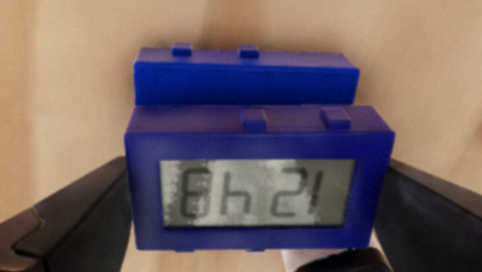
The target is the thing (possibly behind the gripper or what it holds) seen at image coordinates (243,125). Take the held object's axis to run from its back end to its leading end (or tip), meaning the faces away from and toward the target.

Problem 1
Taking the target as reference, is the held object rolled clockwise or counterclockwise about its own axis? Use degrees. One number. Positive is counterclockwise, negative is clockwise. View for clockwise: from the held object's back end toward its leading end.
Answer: 2
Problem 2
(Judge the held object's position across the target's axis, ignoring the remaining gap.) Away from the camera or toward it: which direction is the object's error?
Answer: Away from the camera.
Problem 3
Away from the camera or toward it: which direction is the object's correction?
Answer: Toward the camera.
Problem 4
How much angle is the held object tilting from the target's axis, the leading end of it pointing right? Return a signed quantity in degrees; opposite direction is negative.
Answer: 0
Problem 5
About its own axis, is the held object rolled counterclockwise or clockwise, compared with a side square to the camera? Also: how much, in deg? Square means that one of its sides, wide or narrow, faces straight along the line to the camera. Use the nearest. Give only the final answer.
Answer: Clockwise, 12 deg
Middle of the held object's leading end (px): (249, 162)
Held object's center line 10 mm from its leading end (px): (253, 184)
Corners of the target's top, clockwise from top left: (131, 61), (363, 68), (339, 179), (136, 175)
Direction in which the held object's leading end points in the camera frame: [-0.01, -0.48, 0.88]
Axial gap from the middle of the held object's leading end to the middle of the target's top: 0.0085 m
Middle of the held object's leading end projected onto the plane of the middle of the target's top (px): (246, 146)
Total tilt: 1 deg
